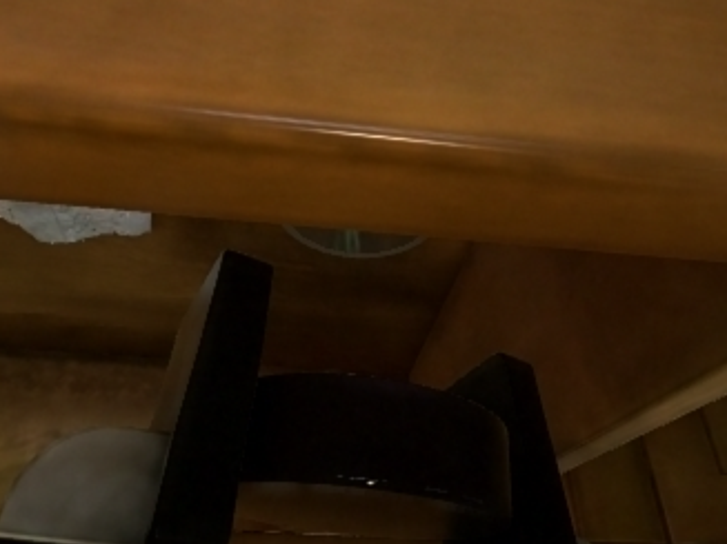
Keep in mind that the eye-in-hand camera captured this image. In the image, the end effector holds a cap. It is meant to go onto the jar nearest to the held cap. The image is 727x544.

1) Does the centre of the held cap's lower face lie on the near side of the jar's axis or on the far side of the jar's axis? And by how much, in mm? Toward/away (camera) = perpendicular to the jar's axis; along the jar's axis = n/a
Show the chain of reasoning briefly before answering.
Leading end at (357, 428), jar at (358, 211)
Gap along the axis ≈ 51.2 mm
Pushed straight on, it lands at (368, 179)
Its miss has a component of 32.8 px to the near side
Scale that way ≈ 3.04 px/mm
Offset = 32.8 / 3.04 = 10.8 mm
Final answer: Near side, 10.8 mm
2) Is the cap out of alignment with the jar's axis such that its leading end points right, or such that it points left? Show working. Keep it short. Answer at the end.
Leading end at (357, 428)
10 mm back along its center line: (350, 500)
If it were straight, that would be at (354, 500)
The difference has a component of 4.4 px left
At about 7.12 px/mm, that's 4.4 / 7.12 = 0.6 mm
Its rear end leans asin(0.6 / 10) = 3° that way, so its leading end points right
Final answer: Right
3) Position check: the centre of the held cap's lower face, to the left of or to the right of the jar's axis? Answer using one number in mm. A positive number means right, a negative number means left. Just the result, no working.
+1.7
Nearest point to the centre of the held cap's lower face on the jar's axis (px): (346, 446)
